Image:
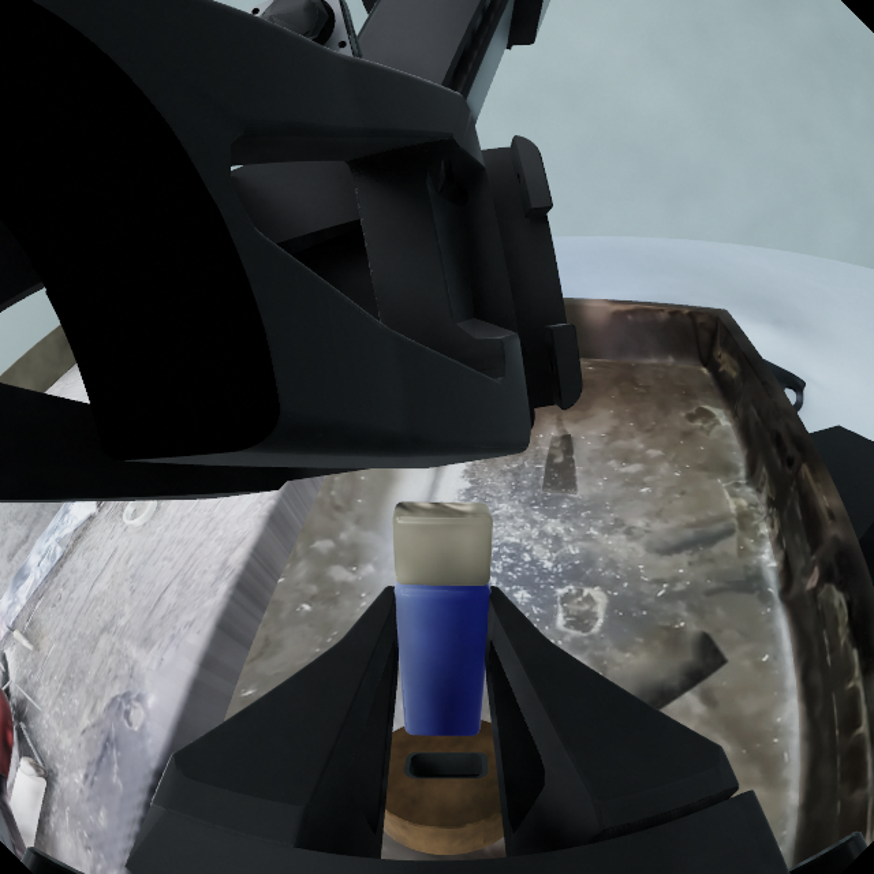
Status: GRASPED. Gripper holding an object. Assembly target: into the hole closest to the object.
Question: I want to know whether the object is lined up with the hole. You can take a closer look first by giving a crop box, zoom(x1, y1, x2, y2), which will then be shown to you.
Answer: zoom(200, 494, 580, 874)
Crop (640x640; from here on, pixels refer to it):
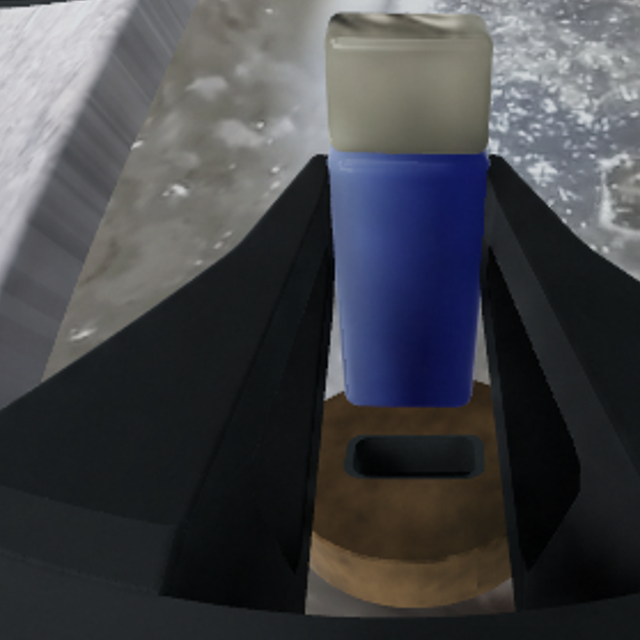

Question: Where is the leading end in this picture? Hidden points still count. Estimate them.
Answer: [408, 392]

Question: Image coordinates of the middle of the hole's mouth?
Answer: [414, 456]

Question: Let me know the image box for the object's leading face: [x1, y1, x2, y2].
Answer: [347, 372, 468, 411]

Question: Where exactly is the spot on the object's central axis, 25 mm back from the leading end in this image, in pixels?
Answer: [410, 307]

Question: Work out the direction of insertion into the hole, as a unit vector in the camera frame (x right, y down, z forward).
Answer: [0.07, 1.00, 0.05]

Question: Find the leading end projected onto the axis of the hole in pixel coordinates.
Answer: [408, 402]

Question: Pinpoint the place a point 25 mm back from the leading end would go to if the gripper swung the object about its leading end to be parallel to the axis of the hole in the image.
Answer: [398, 295]

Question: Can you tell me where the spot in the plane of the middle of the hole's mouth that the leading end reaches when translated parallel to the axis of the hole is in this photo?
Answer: [413, 446]

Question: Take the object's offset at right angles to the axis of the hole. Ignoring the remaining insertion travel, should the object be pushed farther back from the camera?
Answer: No.

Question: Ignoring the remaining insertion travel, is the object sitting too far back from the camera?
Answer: Yes.

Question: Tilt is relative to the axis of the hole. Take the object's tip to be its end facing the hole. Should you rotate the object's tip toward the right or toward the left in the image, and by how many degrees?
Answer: Toward the right, 4°

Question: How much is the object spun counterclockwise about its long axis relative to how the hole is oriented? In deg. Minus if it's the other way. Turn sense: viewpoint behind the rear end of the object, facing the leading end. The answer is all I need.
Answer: 3

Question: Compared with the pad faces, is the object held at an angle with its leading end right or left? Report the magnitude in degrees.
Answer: 0°

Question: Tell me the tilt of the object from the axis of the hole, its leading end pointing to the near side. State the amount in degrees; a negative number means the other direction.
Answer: -9

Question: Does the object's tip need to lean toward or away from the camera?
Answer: It needs to lean toward the camera.
